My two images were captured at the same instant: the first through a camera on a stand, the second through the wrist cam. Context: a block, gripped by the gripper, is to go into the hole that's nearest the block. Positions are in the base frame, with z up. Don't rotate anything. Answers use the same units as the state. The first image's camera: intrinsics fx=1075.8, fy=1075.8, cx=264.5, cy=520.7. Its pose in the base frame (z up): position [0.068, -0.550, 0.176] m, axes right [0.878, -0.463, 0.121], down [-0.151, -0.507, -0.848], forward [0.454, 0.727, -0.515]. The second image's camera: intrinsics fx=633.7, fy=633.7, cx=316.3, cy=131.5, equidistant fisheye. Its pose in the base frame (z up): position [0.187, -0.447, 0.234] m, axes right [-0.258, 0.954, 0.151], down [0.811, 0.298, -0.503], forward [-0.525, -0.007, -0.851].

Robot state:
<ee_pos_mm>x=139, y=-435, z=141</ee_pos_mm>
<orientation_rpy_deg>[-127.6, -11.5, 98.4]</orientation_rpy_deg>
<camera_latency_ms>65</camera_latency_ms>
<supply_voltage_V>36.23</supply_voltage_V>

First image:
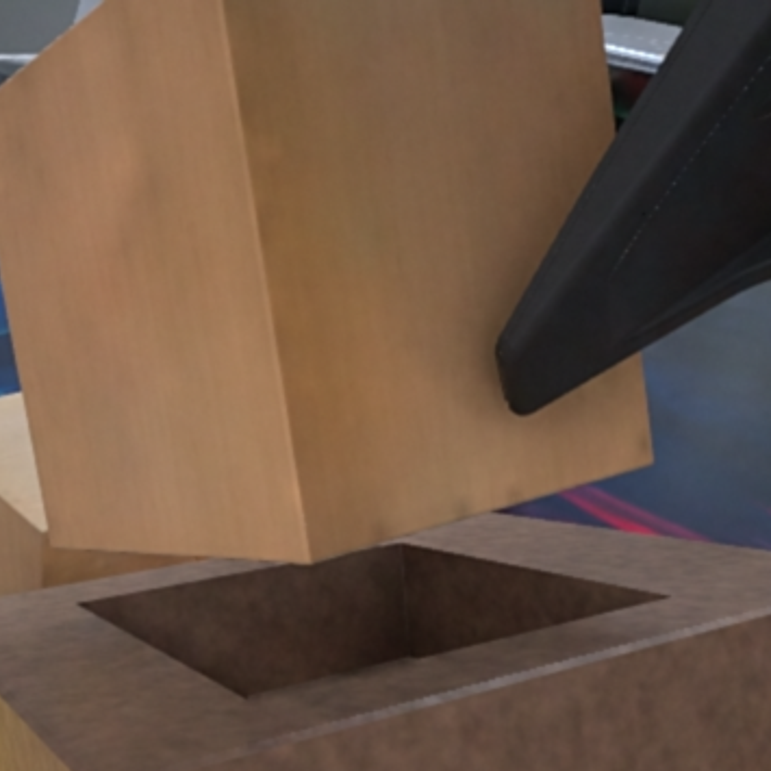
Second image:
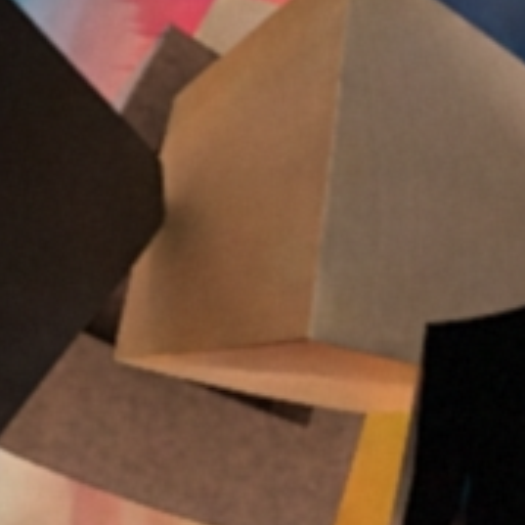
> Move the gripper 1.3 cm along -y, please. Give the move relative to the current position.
x=0, y=-13, z=0
